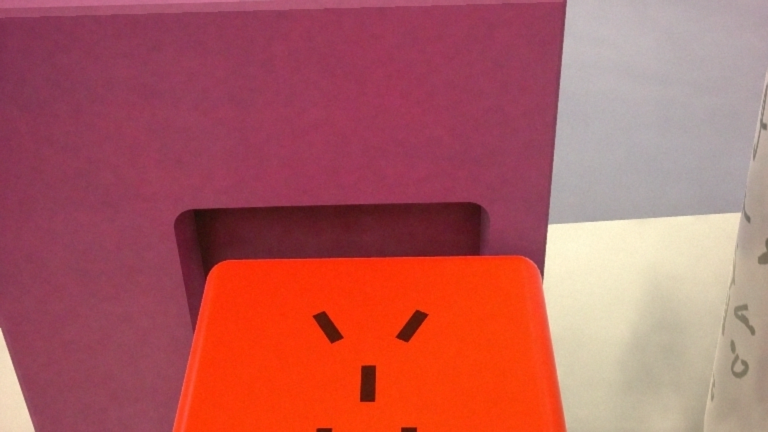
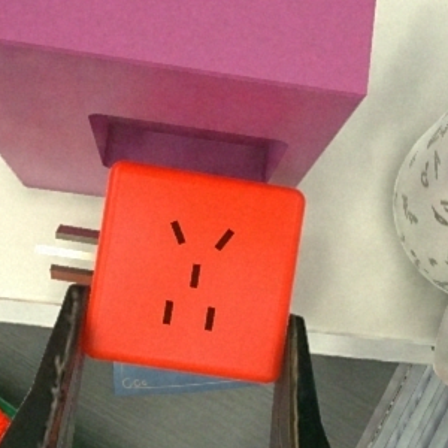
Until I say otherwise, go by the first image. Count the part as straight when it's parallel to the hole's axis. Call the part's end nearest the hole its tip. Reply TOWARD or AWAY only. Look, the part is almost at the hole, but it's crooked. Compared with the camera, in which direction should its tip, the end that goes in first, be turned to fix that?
AWAY
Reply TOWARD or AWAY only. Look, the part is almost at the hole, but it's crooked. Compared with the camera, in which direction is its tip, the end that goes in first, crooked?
TOWARD
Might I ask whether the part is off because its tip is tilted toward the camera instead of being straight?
Yes
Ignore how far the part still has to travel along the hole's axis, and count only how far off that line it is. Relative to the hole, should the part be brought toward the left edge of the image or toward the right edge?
It should be brought toward the left edge.
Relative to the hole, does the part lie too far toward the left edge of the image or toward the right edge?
It lies too far toward the right edge.
